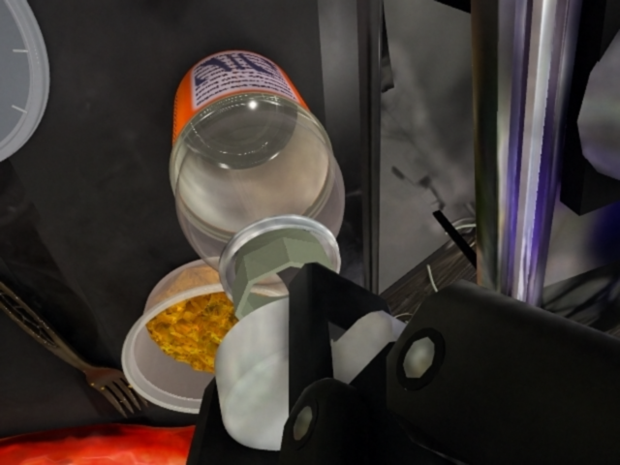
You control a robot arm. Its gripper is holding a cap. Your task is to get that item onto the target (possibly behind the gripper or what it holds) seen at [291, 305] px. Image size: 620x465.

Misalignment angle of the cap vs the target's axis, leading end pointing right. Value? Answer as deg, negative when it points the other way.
-4.3
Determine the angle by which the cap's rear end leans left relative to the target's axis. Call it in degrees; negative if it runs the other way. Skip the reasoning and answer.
-4.3
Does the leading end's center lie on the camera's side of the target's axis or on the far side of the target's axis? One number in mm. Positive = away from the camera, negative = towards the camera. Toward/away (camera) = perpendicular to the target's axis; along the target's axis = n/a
-1.9
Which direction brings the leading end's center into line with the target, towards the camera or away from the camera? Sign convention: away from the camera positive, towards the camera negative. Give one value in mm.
+1.9
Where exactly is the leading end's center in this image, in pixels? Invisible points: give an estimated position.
[291, 351]
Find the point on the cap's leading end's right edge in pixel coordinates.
[362, 326]
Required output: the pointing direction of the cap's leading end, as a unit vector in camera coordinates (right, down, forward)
[-0.30, -0.56, 0.77]
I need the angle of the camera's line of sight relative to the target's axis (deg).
46.4°
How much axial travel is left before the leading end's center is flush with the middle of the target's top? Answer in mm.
15.5 mm
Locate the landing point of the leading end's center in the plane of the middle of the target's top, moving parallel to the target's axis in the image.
[279, 303]
